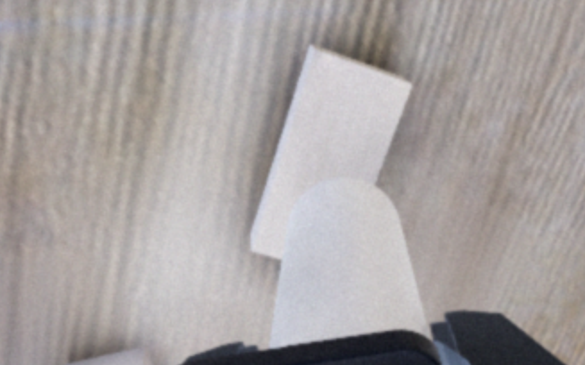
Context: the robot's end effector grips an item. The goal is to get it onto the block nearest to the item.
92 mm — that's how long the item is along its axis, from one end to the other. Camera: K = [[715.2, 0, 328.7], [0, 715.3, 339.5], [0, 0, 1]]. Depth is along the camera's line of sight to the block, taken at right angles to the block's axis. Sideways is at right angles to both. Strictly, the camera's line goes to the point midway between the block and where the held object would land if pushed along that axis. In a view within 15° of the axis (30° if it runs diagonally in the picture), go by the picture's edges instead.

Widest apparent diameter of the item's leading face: 114 px
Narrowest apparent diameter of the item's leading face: 107 px
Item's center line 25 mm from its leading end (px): (345, 271)
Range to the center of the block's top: 21.4 cm
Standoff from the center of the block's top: 28.9 mm
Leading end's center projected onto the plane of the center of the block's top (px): (330, 200)
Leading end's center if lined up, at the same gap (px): (341, 201)
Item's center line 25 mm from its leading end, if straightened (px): (357, 269)

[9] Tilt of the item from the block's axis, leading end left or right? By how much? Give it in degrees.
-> 6 degrees right

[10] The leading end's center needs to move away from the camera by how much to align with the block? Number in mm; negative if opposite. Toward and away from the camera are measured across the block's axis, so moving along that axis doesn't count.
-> -8.3

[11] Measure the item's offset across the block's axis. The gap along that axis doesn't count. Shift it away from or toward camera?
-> Toward
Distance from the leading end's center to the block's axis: 8.7 mm
